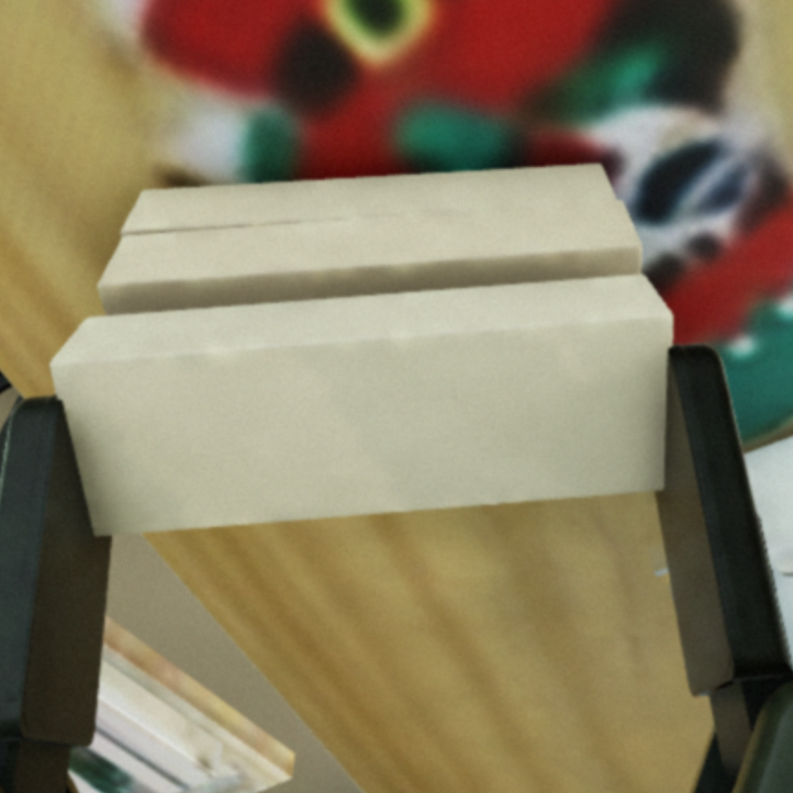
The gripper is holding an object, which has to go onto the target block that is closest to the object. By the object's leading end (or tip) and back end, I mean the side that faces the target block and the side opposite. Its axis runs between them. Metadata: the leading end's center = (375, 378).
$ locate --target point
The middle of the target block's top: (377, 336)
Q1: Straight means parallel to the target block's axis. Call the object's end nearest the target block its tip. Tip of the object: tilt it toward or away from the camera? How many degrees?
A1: Toward, 12°
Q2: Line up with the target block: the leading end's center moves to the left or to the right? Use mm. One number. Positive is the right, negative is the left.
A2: +0.1
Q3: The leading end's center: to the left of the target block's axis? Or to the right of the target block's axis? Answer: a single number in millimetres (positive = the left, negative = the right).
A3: +0.1
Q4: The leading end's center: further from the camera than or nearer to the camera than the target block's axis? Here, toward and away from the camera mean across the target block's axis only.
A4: further
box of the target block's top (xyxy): [91, 242, 646, 421]
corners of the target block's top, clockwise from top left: (91, 282), (646, 242), (638, 385), (134, 421)
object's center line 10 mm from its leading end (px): (373, 413)
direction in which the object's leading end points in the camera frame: [-0.04, -0.32, 0.95]
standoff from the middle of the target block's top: 6.5 mm
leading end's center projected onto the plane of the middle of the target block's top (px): (376, 349)
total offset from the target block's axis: 2.4 mm
